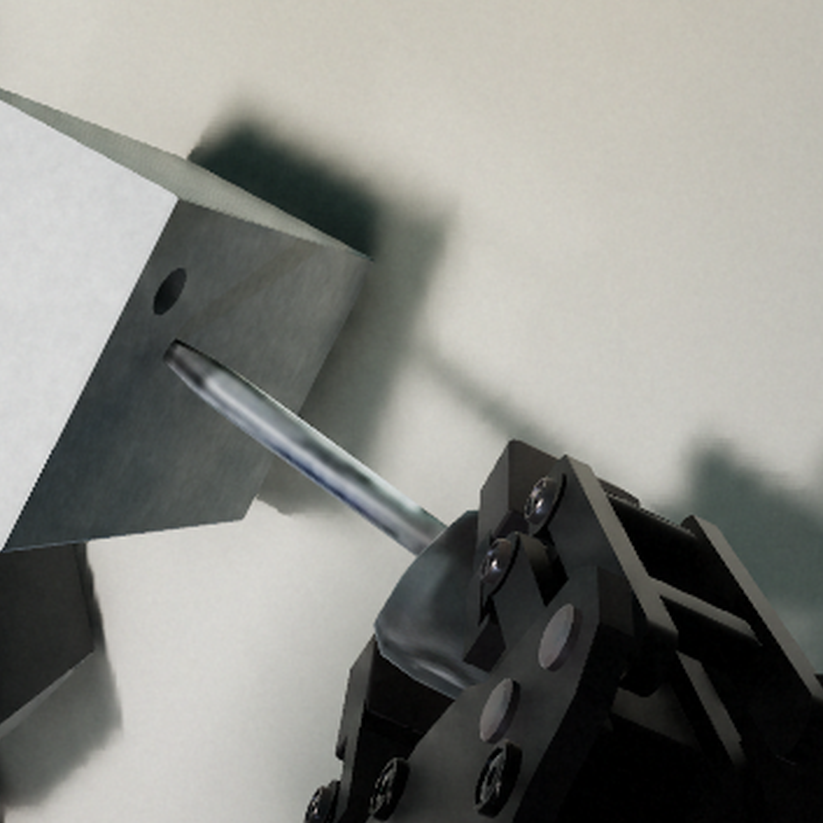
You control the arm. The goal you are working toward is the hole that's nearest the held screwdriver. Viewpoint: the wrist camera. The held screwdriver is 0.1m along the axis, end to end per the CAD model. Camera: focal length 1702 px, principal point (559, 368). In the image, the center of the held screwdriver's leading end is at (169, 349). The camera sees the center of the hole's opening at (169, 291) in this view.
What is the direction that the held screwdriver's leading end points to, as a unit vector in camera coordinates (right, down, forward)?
[-0.79, -0.60, 0.09]
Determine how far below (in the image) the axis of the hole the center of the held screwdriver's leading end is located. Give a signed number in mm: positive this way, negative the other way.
6.1
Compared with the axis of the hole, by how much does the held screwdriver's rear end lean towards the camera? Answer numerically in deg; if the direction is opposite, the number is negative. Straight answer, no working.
-6
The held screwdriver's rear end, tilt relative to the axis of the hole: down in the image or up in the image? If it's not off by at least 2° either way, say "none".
Down
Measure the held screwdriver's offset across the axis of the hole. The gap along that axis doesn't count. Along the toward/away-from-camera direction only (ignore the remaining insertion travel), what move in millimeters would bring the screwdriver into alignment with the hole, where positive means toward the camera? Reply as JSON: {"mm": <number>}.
{"mm": 6.1}
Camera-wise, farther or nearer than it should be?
Farther
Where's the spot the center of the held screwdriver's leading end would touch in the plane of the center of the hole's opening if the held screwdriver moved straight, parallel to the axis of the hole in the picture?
(162, 345)
